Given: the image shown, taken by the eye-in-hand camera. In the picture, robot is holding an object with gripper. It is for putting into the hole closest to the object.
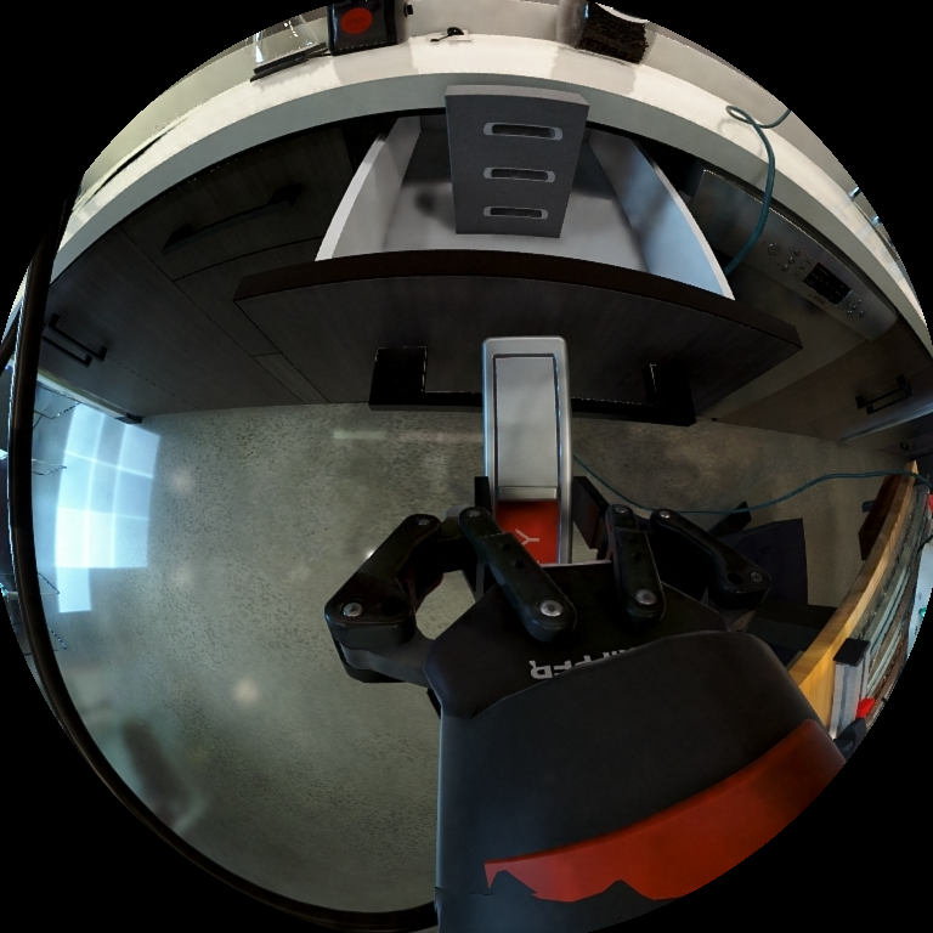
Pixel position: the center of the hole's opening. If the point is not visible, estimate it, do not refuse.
(519, 174)

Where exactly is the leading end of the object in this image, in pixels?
(523, 336)

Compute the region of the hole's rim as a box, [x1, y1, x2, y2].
[490, 168, 548, 180]

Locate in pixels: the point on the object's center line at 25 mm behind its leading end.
(526, 379)

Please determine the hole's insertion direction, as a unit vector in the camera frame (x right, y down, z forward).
[0.02, -0.98, 0.20]

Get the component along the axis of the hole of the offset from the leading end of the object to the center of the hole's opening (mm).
181

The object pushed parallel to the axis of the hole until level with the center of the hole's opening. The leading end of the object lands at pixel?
(507, 176)

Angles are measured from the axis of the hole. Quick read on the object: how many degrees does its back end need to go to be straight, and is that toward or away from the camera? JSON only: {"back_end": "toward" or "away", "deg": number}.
{"back_end": "toward", "deg": 11}

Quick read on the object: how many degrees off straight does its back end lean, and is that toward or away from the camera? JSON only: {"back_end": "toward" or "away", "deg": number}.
{"back_end": "away", "deg": 11}

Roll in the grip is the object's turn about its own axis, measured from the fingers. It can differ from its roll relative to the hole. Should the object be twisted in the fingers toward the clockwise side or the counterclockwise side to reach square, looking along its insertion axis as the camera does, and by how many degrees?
the clockwise side, 9 degrees

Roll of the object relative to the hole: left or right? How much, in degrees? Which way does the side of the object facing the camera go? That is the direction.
7° left

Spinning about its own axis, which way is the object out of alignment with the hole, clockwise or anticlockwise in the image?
It's out anticlockwise.
